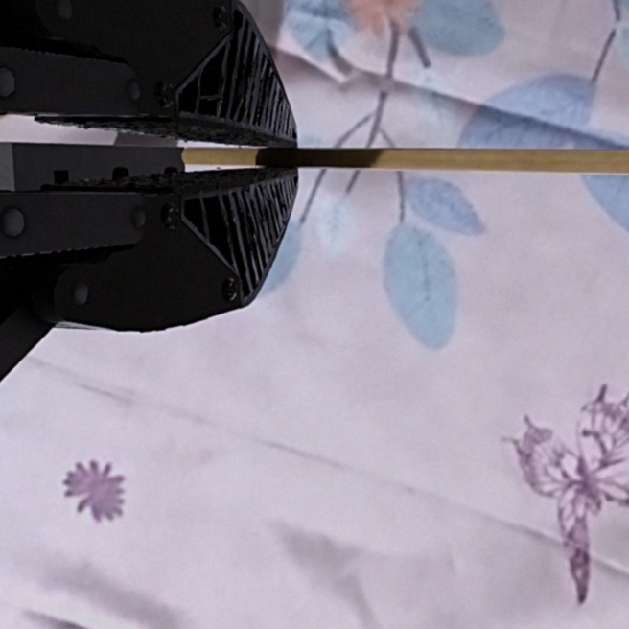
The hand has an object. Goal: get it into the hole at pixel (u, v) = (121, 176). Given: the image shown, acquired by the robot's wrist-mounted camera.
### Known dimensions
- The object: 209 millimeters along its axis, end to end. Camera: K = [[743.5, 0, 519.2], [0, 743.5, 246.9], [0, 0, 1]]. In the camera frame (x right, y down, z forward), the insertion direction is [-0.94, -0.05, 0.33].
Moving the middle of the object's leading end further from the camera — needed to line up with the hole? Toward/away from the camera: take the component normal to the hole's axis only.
yes

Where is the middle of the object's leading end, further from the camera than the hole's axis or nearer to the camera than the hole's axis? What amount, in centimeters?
nearer, 0.65 cm

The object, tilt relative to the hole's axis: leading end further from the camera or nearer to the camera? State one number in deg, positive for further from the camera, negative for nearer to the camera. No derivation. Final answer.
-3.3

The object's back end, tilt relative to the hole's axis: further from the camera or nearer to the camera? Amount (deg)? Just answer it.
further, 3.3°
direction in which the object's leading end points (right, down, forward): [-0.96, -0.04, 0.27]

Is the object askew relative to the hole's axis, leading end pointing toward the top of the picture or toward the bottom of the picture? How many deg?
down, 0.3°
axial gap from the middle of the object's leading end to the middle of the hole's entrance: 3.09 cm
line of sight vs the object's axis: 49.9°
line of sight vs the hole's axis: 42.5°
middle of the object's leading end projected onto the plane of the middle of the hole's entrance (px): [101, 154]
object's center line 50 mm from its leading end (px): [349, 158]
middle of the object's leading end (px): [186, 156]
